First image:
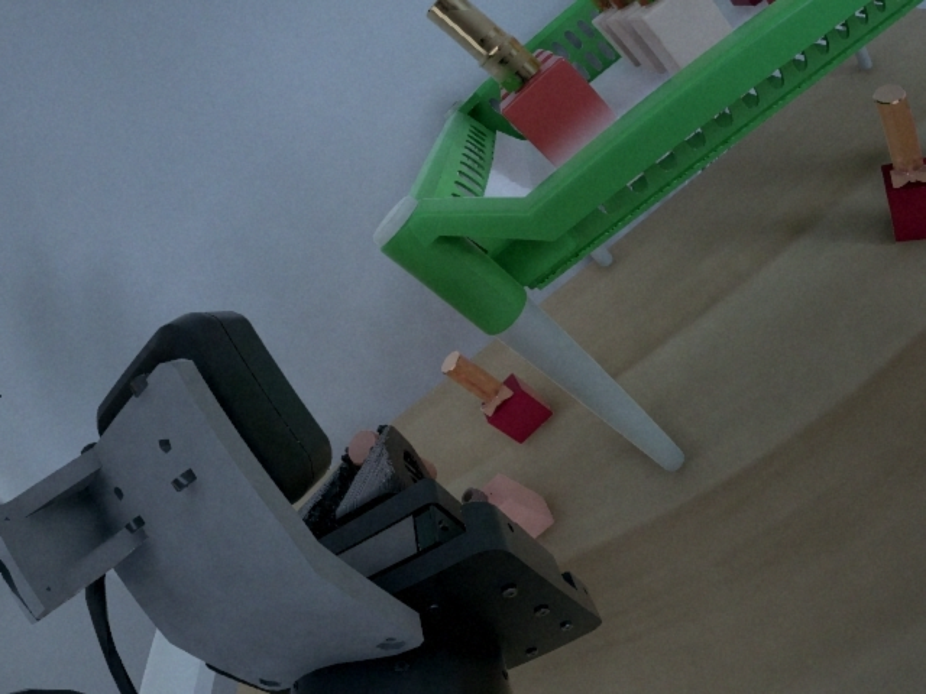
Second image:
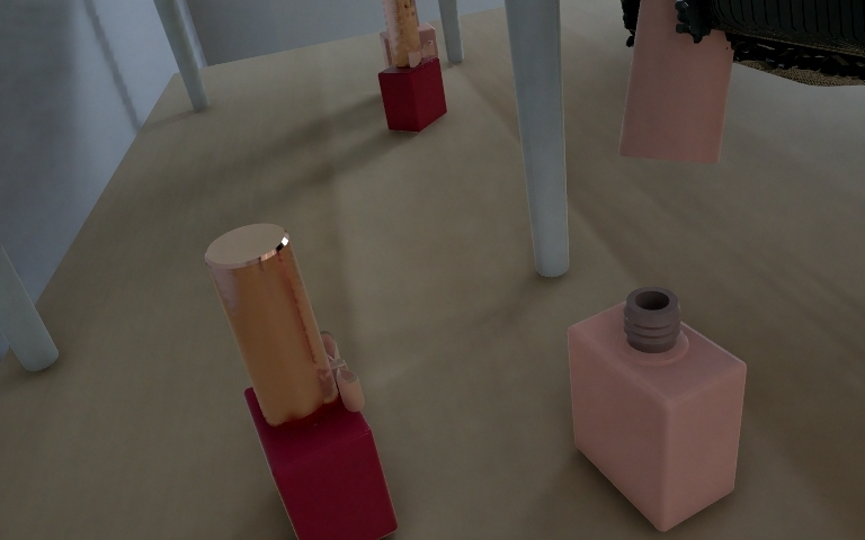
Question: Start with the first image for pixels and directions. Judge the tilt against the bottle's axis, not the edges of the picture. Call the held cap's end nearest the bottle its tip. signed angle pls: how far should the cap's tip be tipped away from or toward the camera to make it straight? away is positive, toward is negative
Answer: -24°
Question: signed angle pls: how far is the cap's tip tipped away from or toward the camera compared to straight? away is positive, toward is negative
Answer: +24°
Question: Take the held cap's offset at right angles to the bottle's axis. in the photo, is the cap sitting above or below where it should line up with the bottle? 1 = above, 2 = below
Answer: 2
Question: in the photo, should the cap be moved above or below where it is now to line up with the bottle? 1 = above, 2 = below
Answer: 1
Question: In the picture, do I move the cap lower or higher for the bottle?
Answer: Move it higher in the picture.
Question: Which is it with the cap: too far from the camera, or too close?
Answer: Too close to the camera, 1 mm.
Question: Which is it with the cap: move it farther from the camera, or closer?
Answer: Move it farther from the camera, 1 mm.
